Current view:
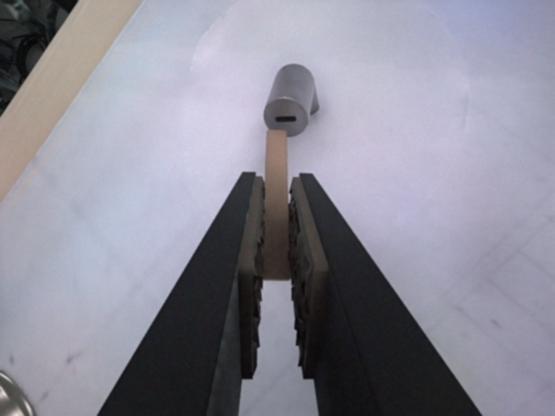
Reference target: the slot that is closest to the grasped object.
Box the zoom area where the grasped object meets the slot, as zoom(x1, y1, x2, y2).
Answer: zoom(220, 80, 320, 180)
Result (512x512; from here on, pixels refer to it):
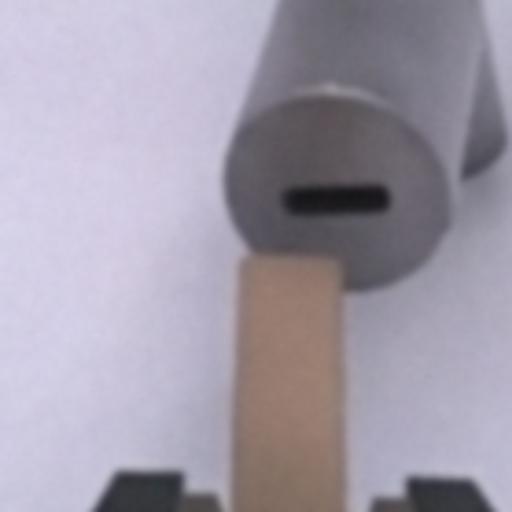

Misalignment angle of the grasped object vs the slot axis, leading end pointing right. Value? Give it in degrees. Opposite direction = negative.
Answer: -10

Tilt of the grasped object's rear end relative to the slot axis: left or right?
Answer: right

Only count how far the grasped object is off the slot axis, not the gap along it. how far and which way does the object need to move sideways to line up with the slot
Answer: 2.3 mm right

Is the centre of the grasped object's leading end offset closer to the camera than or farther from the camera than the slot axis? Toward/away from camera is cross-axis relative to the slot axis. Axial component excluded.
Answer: farther

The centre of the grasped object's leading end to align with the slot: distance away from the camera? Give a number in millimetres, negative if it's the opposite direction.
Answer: -3.9

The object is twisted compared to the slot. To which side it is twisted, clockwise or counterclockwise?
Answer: Clockwise
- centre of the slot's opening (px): [335, 200]
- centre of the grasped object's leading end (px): [290, 261]
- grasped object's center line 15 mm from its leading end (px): [289, 394]
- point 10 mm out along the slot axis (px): [315, 280]
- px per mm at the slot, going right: 12.3
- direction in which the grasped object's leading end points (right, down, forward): [0.00, -0.83, 0.55]
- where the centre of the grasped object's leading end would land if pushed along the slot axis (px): [298, 230]
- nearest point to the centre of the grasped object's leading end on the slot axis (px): [328, 231]
